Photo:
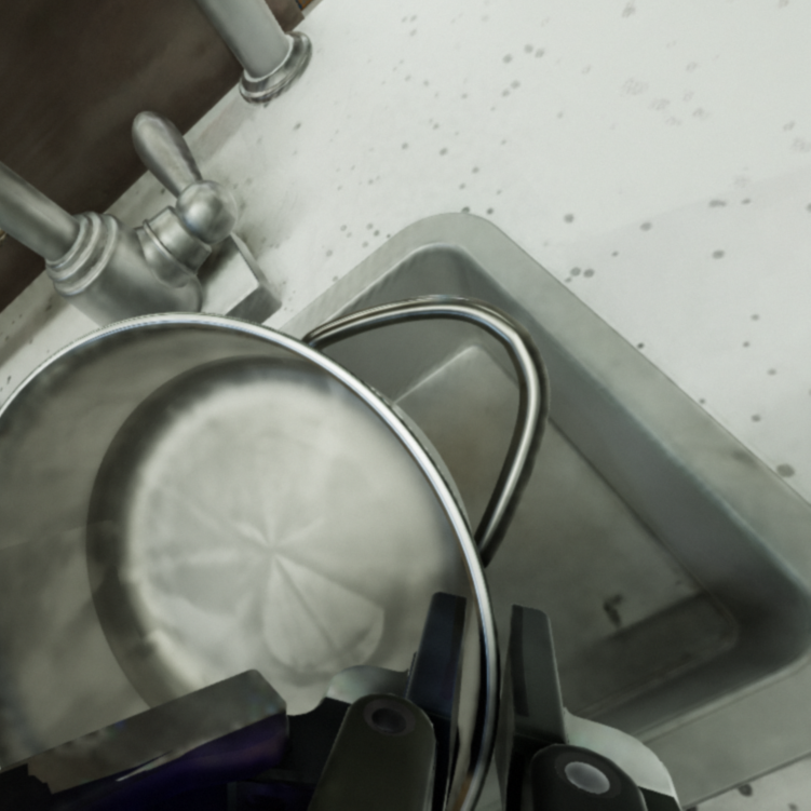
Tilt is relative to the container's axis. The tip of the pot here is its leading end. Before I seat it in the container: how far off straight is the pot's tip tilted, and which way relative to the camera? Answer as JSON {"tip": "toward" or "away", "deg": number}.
{"tip": "away", "deg": 14}

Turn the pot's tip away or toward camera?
toward

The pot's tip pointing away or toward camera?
away

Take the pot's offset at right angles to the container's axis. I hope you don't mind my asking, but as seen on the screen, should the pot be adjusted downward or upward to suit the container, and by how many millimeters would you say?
Downward, 5.2 mm

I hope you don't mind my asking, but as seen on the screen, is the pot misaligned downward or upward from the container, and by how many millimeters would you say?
Upward, 5.2 mm

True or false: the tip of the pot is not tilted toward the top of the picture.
False

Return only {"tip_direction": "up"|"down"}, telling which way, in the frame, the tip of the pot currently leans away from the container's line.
{"tip_direction": "up"}

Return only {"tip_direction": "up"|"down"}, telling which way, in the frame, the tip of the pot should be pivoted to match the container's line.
{"tip_direction": "down"}

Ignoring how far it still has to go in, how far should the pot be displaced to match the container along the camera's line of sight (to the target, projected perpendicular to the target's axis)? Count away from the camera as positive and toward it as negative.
+5.7 mm

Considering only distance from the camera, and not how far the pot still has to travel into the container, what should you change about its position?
Move it farther from the camera

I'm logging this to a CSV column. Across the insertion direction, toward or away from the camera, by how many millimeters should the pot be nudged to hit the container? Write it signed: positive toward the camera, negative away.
-5.7
